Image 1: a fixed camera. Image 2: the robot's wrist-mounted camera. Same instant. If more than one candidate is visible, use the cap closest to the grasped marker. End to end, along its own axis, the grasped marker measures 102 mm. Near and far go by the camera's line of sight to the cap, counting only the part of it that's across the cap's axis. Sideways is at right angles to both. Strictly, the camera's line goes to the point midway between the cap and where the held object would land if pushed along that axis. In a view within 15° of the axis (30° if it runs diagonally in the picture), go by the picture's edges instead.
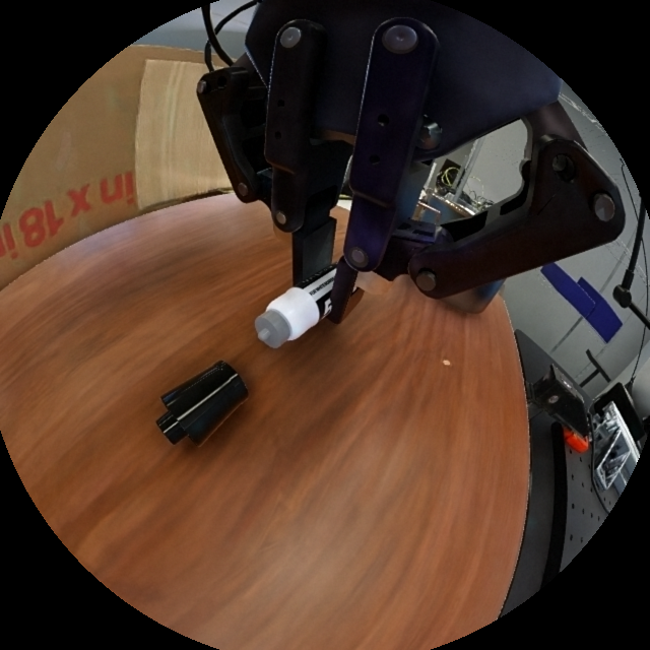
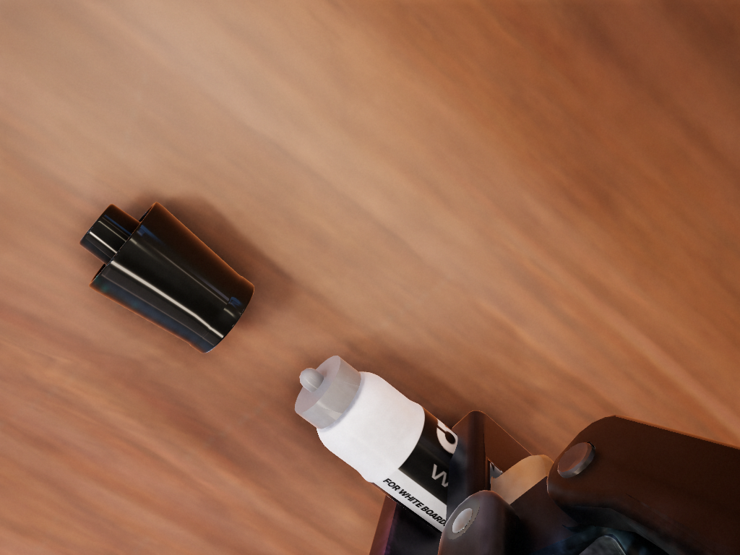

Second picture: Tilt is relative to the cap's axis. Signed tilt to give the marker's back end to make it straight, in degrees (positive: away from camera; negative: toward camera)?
+3°
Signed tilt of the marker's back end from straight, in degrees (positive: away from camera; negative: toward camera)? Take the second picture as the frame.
-3°
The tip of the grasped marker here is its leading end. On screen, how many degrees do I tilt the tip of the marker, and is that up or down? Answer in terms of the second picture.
2°, down
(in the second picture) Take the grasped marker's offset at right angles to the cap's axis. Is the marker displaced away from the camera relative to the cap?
No
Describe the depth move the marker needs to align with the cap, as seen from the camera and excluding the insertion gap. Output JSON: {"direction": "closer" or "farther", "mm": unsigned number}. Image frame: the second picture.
{"direction": "farther", "mm": 6.6}
